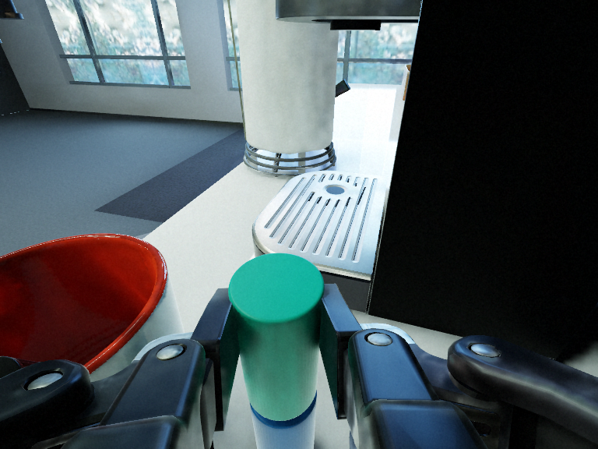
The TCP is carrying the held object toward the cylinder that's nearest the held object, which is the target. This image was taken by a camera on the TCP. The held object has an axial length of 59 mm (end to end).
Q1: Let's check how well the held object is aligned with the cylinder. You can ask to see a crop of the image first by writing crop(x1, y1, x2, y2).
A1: crop(110, 169, 390, 449)
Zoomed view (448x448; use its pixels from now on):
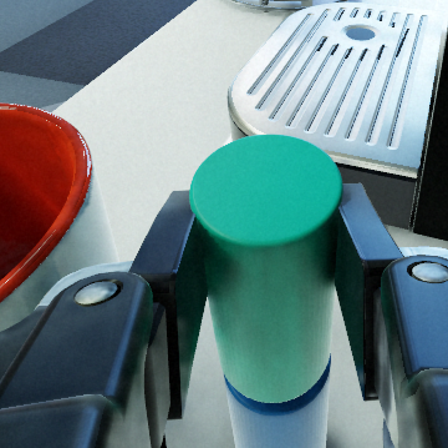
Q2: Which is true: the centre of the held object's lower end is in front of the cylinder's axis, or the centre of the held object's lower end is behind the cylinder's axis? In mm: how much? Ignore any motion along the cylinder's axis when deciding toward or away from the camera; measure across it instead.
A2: 1 mm in front
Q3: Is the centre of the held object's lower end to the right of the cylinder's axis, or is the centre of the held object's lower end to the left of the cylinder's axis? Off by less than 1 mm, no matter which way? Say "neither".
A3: neither
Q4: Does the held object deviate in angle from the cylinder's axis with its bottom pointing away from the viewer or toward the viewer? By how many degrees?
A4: 2° away
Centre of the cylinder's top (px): (276,353)
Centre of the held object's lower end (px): (275,342)
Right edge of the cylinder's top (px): (330,347)
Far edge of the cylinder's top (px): (273,303)
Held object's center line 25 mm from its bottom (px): (272,285)
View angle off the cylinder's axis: 29°
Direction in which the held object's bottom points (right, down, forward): [-0.01, 0.82, 0.57]
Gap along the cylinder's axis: 7 mm
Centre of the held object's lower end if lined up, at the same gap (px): (275,339)
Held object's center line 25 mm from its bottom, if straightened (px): (271,281)
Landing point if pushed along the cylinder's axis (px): (275,356)
